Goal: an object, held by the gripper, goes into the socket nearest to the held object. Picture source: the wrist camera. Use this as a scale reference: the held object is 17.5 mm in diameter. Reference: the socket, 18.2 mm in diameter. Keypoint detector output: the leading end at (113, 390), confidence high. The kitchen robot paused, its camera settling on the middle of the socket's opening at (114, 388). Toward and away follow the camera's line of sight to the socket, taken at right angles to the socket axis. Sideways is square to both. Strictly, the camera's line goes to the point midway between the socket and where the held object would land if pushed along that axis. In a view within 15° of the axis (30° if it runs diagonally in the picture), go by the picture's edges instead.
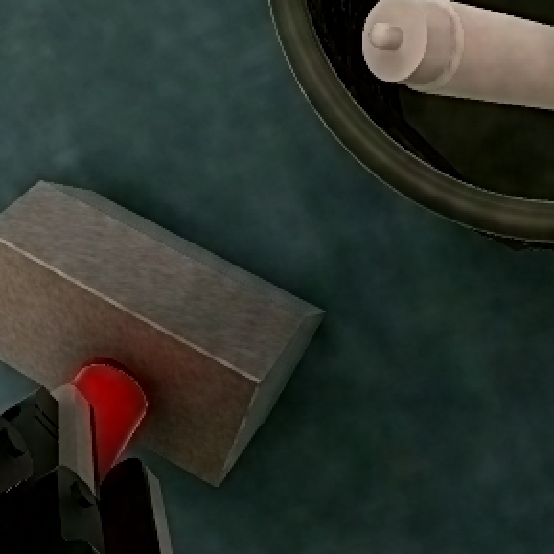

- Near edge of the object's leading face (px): (129, 372)
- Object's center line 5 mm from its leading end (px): (103, 405)
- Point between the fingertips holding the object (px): (75, 472)
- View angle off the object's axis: 53°
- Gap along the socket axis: 2.0 mm
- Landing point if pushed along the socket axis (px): (118, 385)
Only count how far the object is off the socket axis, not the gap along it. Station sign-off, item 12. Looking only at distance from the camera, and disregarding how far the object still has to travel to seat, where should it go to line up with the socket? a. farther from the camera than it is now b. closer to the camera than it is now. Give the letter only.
a
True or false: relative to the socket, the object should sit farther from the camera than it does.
True
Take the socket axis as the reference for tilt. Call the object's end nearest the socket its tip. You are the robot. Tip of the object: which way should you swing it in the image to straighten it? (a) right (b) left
a
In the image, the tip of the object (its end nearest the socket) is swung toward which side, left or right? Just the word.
left
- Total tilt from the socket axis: 6°
